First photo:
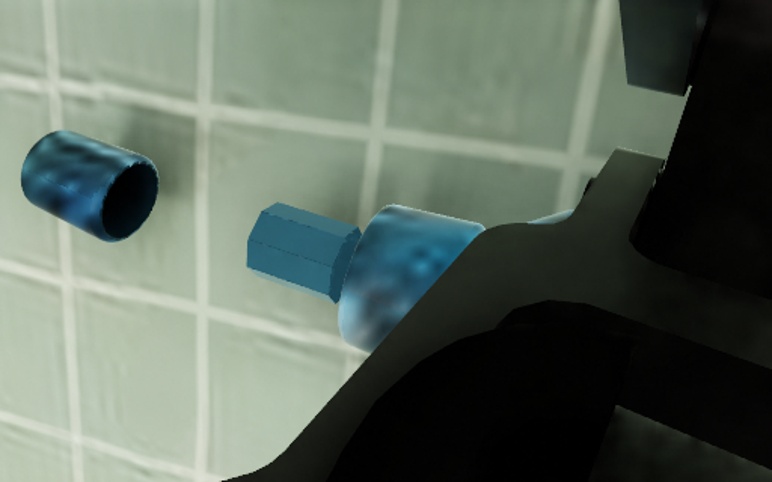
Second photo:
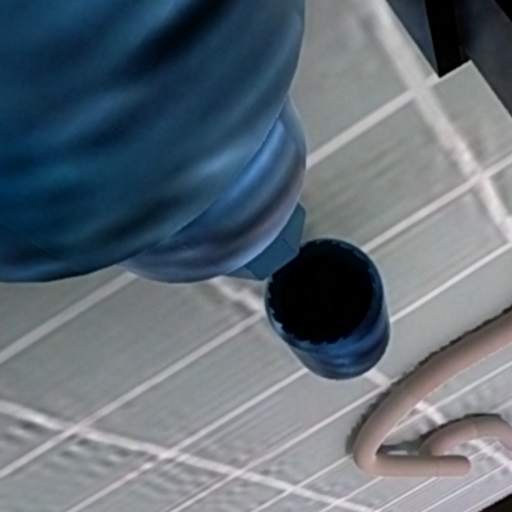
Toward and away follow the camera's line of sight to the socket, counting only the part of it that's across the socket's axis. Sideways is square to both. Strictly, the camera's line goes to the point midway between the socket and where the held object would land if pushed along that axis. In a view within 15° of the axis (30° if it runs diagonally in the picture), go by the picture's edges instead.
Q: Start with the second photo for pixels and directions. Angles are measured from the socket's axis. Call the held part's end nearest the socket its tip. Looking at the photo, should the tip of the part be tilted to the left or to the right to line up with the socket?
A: To the left.
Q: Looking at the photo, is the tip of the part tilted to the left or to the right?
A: To the right.
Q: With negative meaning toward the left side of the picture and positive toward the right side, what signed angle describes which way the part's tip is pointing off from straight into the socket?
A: +6°
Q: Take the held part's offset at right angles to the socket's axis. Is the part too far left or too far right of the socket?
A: left
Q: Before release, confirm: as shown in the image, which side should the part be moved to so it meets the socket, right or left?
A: Right
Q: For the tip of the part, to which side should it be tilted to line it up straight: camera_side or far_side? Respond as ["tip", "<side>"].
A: ["tip", "camera_side"]
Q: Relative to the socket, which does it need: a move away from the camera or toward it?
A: away
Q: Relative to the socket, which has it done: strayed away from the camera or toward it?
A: toward
